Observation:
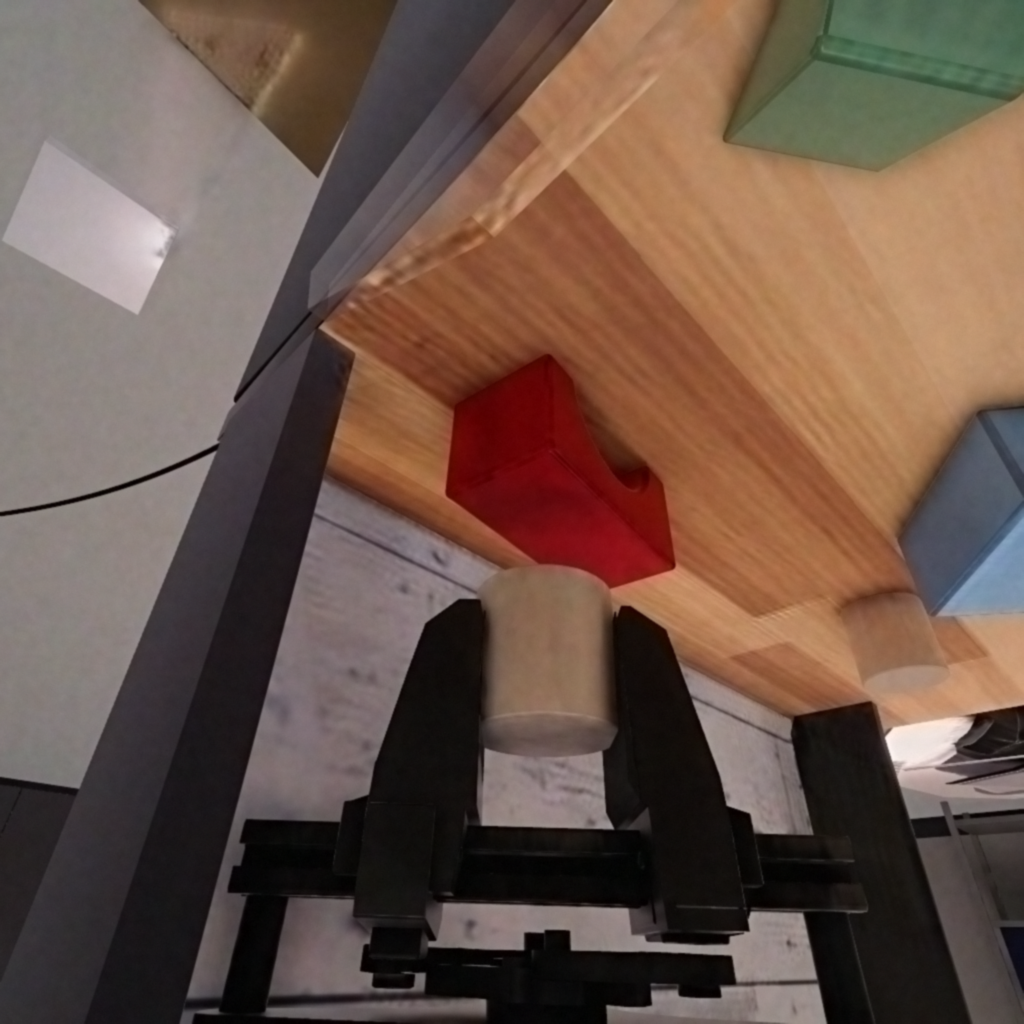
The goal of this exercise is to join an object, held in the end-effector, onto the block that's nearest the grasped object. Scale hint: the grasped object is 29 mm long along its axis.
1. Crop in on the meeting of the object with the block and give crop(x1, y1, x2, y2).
crop(150, 340, 780, 970)
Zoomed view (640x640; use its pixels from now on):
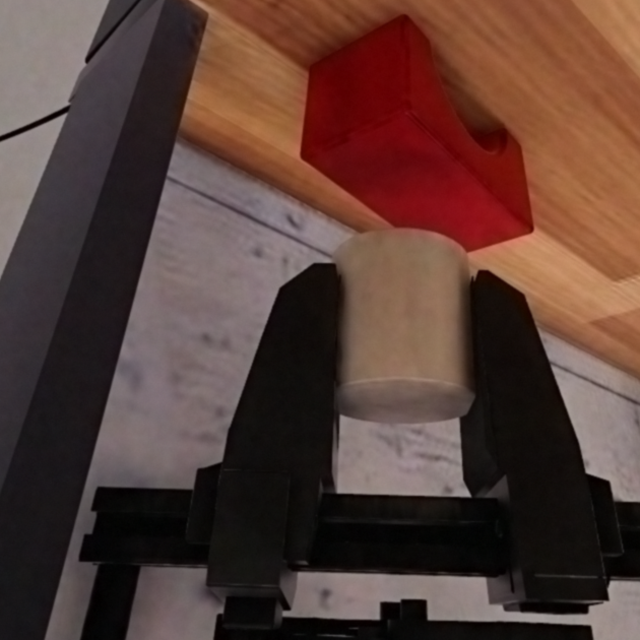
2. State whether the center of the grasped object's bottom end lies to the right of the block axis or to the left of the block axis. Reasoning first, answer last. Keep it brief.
Leading end at (399, 261), block at (426, 199)
Gap along the axis ≈ 21.2 mm
Pushed straight on, it lands at (399, 178)
Its miss has a component of 26.4 px to the left
Scale that way ≈ 4.26 px/mm
Offset = 26.4 / 4.26 = 6.2 mm
So: left
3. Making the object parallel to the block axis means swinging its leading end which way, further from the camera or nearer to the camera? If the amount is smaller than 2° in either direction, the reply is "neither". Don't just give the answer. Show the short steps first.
Leading end at (399, 261)
20 mm back along its center line: (400, 355)
If it were straight, that would be at (400, 355)
The difference has a component of 0.0 px nearer to the camera
At about 1.81 px/mm, that's 0.0 / 1.81 = 0.0 mm
Its rear end leans asin(0.0 / 20) = 0° that way
So: neither
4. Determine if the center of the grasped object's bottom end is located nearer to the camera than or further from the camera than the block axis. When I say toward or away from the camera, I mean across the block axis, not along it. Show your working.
Leading end at (399, 261), block at (426, 199)
Gap along the axis ≈ 21.2 mm
Pushed straight on, it lands at (399, 178)
Its miss has a component of 21.9 px nearer to the camera
Scale that way ≈ 2.39 px/mm
Offset = 21.9 / 2.39 = 9.2 mm
So: nearer
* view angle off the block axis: 57°
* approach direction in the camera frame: [0.02, -0.81, 0.58]
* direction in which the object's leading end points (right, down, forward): [0.02, -0.81, 0.58]
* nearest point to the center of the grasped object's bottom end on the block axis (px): (429, 280)
